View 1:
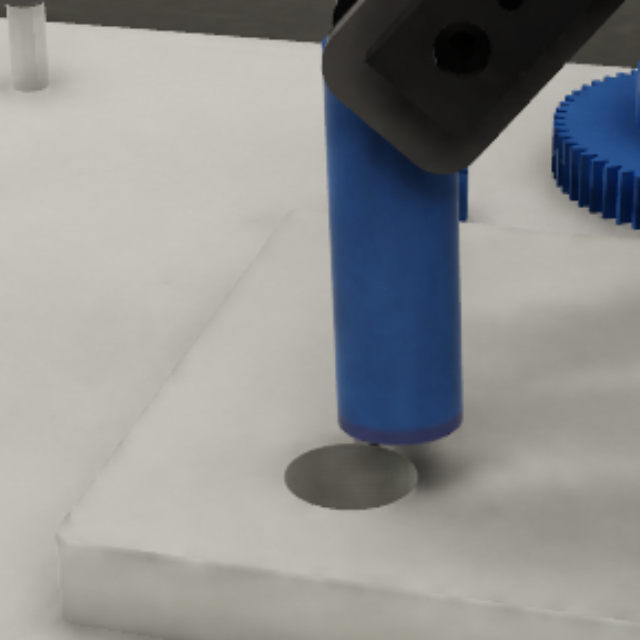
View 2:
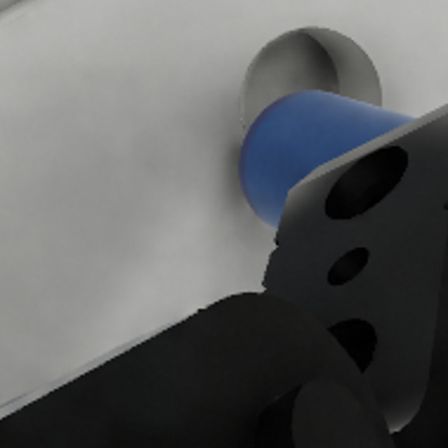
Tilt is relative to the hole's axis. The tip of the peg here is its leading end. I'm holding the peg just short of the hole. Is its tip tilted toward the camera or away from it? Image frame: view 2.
Toward the camera.
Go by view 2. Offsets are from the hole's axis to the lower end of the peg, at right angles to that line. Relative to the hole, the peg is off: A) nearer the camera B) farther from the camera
A
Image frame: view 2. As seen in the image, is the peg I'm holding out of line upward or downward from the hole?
downward
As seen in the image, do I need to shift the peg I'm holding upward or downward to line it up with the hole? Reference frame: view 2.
upward
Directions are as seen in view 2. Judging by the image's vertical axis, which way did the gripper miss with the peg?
Down
